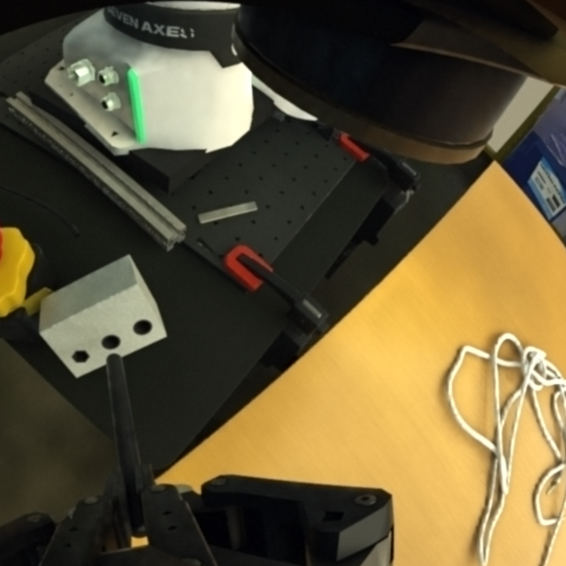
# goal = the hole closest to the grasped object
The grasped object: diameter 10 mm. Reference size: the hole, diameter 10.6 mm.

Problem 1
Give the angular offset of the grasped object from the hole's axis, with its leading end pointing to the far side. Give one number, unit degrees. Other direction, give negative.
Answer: +7

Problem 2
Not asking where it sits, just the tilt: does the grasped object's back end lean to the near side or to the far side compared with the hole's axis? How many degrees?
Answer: 7° to the near side

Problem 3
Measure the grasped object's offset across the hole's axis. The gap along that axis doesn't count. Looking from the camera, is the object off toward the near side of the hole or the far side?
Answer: Near side

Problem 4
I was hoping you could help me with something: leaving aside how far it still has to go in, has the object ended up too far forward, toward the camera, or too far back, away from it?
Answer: forward

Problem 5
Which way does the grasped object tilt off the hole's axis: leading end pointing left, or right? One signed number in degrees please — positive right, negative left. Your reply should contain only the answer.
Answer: +1

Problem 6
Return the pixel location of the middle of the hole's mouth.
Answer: (111, 342)

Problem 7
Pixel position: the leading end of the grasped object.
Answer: (113, 357)

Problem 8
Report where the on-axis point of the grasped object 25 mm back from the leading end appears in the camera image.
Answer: (117, 382)

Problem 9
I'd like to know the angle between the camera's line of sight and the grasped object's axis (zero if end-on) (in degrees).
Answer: 35

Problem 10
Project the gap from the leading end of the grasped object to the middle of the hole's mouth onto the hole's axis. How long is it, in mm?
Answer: 20 mm

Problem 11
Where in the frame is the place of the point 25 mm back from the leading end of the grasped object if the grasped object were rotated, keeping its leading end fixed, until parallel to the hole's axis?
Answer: (118, 386)

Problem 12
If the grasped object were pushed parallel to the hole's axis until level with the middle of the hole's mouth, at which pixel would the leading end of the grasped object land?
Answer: (110, 337)
